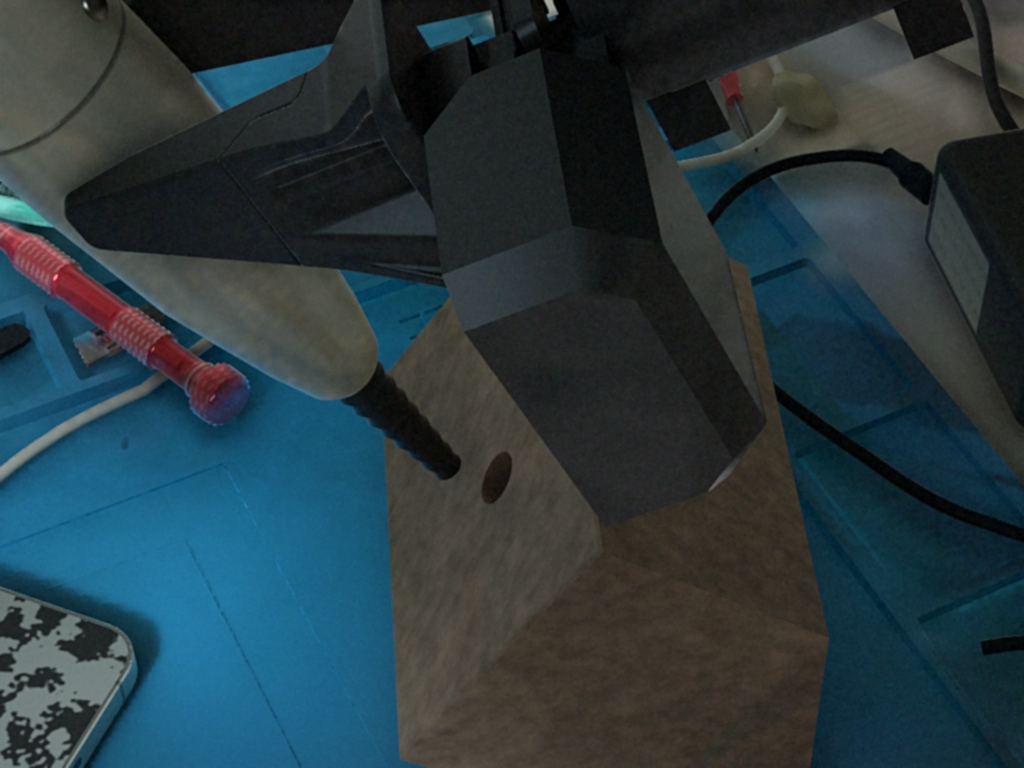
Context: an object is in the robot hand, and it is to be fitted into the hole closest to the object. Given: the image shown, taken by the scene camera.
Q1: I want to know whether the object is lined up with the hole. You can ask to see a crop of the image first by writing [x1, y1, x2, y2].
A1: [260, 290, 540, 570]
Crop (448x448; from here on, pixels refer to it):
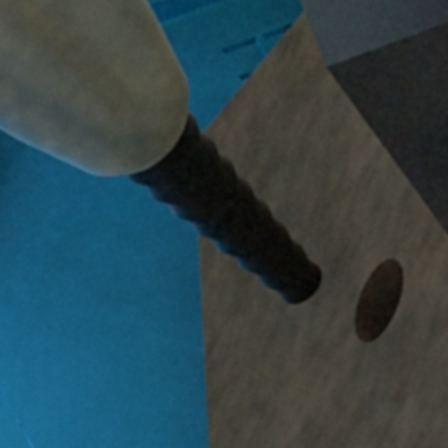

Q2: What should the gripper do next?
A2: Swing the object's rear end 16° down in the image and 22° farther from the camera, pivoting on its leading end. Shift the object 1 mm up in the image and 9 mm closer to the camera. Then guide it straight in.
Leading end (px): [300, 283]
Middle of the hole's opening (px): [378, 300]
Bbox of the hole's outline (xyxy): [354, 258, 403, 343]
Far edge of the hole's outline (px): [360, 293]
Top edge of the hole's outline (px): [395, 258]
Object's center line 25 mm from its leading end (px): [198, 183]
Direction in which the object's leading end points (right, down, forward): [0.49, 0.52, 0.70]
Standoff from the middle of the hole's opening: 7 mm
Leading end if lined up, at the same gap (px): [331, 282]
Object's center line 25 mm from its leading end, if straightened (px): [132, 217]
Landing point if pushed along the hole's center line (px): [347, 301]
